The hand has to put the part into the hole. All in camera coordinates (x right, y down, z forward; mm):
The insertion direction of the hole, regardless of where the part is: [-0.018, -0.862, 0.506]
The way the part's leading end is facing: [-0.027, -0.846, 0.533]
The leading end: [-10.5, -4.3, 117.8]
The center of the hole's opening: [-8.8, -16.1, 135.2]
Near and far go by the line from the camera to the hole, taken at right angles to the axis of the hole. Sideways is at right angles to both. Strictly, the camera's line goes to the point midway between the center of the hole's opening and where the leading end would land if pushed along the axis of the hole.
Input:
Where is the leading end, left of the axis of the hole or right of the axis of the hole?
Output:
Left

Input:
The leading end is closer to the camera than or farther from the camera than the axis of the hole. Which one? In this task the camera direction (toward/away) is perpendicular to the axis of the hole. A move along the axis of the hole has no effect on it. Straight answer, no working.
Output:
Closer

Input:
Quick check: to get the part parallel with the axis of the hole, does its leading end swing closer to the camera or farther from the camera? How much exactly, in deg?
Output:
Closer, 2°
